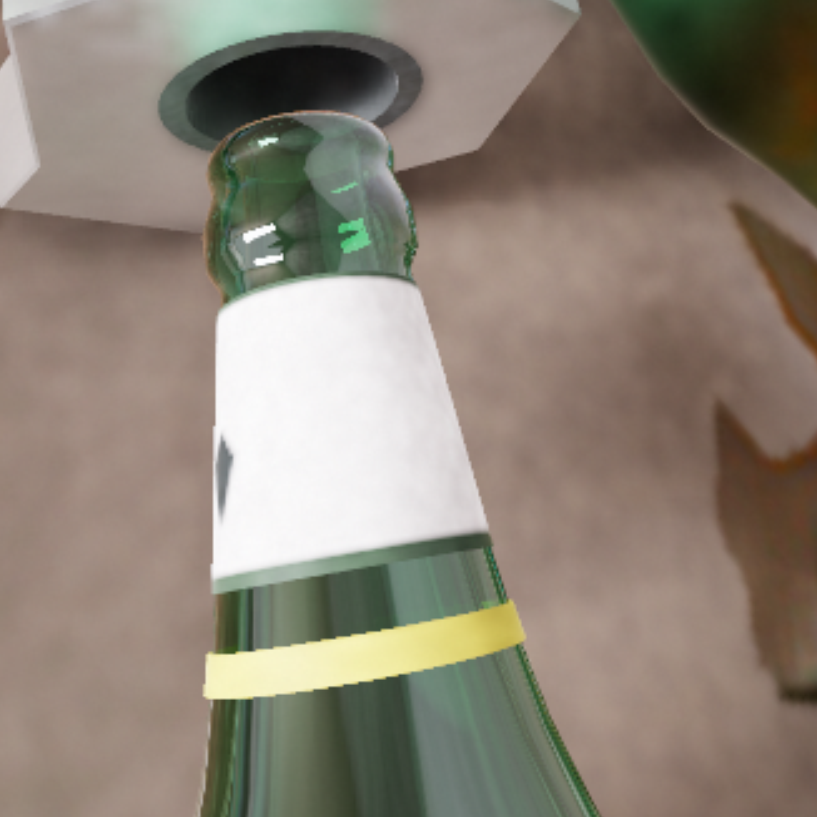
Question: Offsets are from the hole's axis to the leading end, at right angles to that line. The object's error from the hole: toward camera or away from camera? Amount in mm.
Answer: Away from camera, 3 mm.
